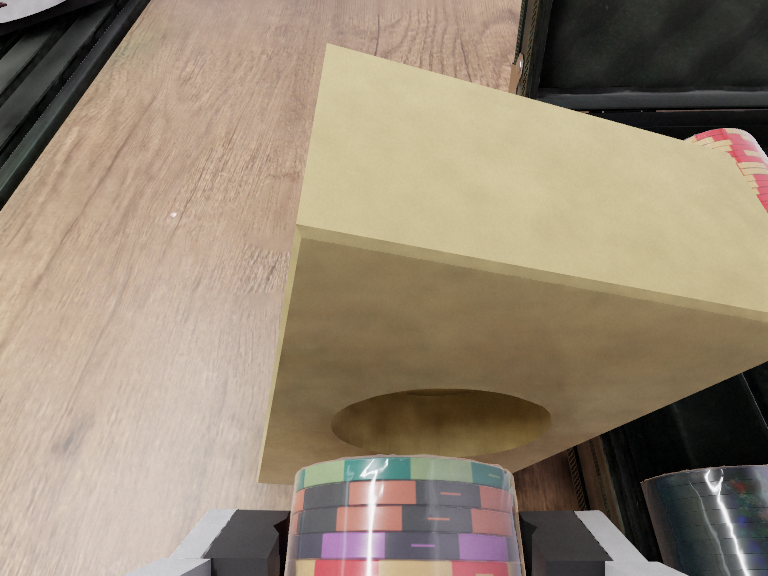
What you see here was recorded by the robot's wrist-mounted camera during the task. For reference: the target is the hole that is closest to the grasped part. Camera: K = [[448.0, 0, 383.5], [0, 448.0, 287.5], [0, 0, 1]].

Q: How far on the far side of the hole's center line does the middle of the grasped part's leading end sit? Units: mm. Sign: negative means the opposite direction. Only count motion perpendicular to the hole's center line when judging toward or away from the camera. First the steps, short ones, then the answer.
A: Leading end at (403, 474), hole at (439, 430)
Gap along the axis ≈ 7.6 mm
Pushed straight in, it lands at (403, 435)
Its miss has a component of 4.6 px away from the camera
Scale that way ≈ 1.52 px/mm
Offset = 4.6 / 1.52 = 3.0 mm
Answer: 3.0

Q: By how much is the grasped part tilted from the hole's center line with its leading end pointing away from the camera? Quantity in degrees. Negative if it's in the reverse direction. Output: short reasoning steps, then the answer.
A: If it were straight, the grasped part would be seen about 78° from end-on
It's seen about 80° from end-on
Its rear end leans 80 - 78 = 2° away from the camera, so its leading end points towards the camera
Answer: -2

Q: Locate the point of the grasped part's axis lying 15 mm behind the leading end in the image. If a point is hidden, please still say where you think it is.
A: (404, 566)

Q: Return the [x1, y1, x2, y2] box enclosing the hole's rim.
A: [330, 388, 551, 457]

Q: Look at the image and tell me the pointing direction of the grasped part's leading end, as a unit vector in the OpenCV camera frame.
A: [0.01, -0.85, 0.53]

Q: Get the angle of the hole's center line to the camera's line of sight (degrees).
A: 73 deg

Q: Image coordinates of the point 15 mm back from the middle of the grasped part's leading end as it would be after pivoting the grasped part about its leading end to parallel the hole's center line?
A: (404, 566)
